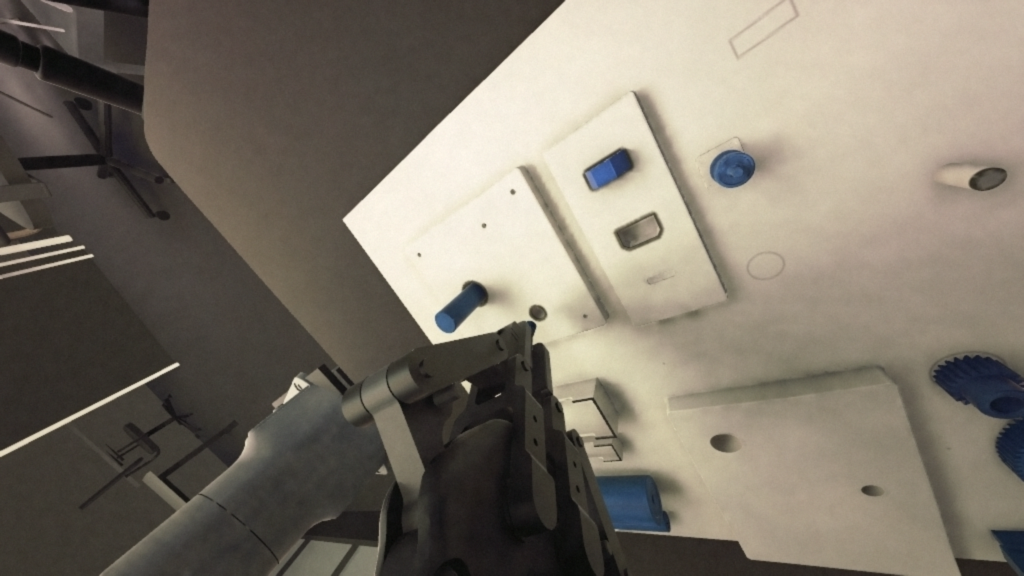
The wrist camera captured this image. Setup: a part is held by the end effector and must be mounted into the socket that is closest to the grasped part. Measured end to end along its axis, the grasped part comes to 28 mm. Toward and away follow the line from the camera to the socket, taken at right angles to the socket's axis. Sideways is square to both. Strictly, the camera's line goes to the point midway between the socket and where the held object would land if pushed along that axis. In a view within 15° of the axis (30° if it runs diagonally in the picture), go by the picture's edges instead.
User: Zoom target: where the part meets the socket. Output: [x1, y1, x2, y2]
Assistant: [490, 270, 590, 370]
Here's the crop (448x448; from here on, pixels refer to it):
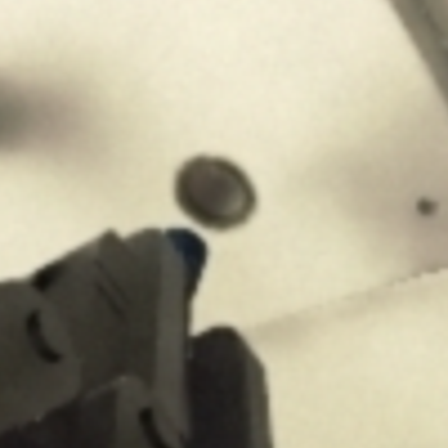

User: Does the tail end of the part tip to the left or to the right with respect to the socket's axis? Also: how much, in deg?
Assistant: Unclear from this view: probably between 0° and 35° right. A closer look or another angle would help.

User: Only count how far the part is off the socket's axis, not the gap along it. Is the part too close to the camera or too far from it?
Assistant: Too close

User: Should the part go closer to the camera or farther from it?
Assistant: Farther
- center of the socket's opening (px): (214, 193)
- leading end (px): (182, 247)
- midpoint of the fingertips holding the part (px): (143, 356)
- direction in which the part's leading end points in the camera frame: [0.27, -0.47, 0.84]
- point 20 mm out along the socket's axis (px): (172, 265)
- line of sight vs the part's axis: 38°
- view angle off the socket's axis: 36°
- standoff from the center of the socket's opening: 17.7 mm
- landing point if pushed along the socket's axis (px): (218, 185)
